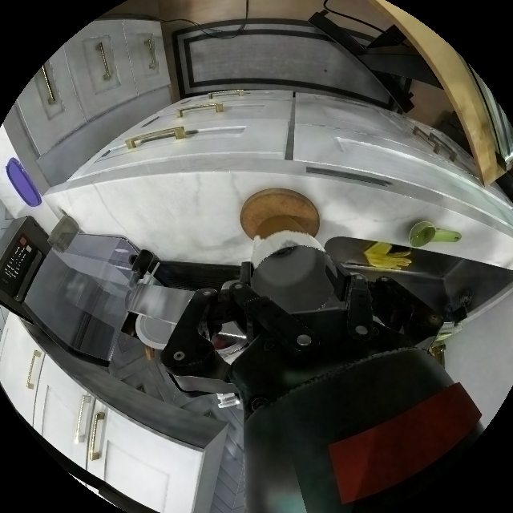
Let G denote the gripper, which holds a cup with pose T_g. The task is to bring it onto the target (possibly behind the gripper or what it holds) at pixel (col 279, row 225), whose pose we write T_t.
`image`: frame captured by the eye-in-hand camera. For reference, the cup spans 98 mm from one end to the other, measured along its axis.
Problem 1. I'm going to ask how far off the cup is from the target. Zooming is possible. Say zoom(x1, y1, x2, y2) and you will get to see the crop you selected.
zoom(170, 160, 380, 370)
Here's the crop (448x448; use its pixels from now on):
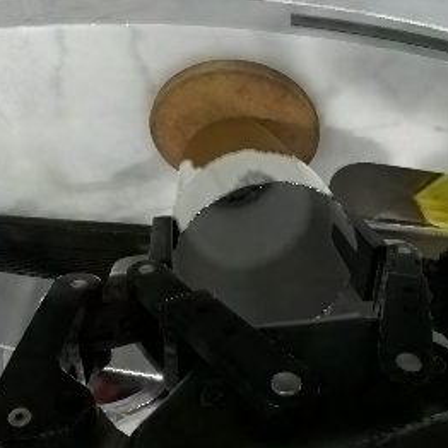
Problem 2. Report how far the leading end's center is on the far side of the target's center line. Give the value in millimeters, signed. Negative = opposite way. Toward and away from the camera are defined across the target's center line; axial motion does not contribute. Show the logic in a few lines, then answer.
Leading end at (230, 162), target at (232, 139)
Gap along the axis ≈ 18.6 mm
Pushed straight on, it lands at (233, 138)
Its miss has a component of 0.5 px toward the camera
Scale that way ≈ 1.21 px/mm
Offset = 0.5 / 1.21 = 0.4 mm
Final answer: -0.4
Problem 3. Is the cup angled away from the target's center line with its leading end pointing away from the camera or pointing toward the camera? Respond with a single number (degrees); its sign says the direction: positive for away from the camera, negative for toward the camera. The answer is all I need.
28
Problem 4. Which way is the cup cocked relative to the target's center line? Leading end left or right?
Left
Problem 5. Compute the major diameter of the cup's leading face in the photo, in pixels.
86 px
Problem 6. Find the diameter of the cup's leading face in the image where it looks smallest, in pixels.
79 px
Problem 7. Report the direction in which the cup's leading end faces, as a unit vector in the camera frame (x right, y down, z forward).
[-0.04, -0.47, 0.88]
